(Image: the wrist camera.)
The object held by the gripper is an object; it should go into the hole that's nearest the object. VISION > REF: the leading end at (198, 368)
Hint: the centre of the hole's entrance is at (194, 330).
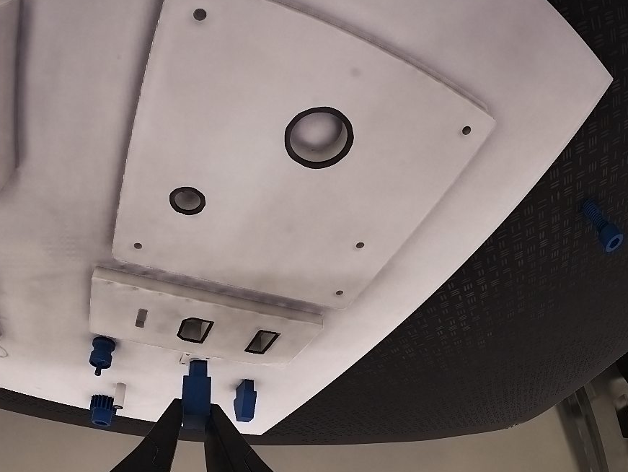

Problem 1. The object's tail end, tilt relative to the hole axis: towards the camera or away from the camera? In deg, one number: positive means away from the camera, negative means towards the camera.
+1
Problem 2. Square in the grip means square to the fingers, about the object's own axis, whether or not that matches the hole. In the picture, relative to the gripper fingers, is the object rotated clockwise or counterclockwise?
It's rotated counterclockwise.
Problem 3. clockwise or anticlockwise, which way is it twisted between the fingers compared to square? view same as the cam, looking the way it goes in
anticlockwise
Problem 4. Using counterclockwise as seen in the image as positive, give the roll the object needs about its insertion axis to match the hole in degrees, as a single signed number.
-16
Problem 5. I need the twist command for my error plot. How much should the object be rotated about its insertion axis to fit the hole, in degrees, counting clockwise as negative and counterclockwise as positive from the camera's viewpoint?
-16°
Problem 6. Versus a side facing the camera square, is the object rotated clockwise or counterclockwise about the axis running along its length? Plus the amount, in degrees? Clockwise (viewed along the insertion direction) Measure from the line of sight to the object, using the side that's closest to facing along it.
3° counterclockwise
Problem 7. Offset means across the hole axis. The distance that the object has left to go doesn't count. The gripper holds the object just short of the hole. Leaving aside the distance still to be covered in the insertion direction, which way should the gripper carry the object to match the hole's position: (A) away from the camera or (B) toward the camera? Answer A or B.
A
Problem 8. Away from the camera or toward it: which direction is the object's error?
Toward the camera.
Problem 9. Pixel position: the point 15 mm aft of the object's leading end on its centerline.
(197, 397)
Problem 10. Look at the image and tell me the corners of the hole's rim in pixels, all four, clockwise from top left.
(187, 318), (210, 322), (200, 342), (178, 337)
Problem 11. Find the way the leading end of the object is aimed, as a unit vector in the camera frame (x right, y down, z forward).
[0.01, -0.76, 0.65]
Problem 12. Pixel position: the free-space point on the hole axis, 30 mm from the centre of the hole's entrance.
(189, 384)
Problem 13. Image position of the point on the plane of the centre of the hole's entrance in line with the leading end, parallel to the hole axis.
(201, 325)
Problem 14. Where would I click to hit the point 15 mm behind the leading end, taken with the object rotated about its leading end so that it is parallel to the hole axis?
(197, 397)
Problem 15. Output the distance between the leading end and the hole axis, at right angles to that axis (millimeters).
6.5
